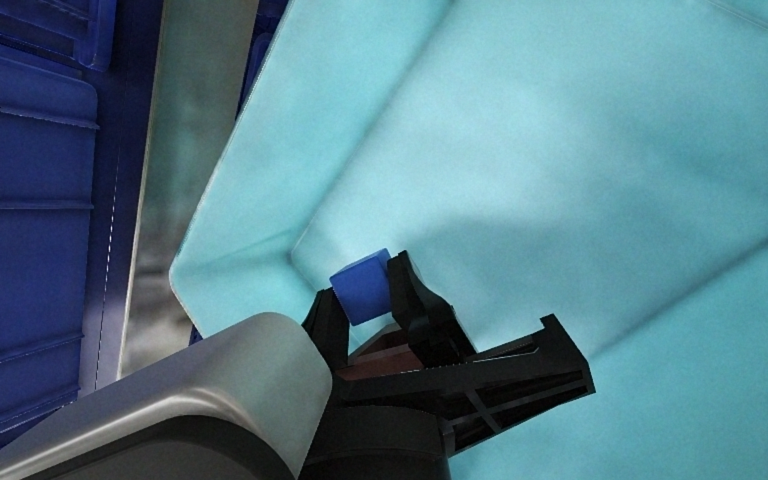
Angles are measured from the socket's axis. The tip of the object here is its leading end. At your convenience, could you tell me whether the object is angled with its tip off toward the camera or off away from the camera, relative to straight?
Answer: Away
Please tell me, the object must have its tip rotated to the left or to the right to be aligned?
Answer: To the left.
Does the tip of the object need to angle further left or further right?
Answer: Further left
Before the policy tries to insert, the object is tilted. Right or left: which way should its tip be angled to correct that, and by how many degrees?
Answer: Left, 4.4 degrees
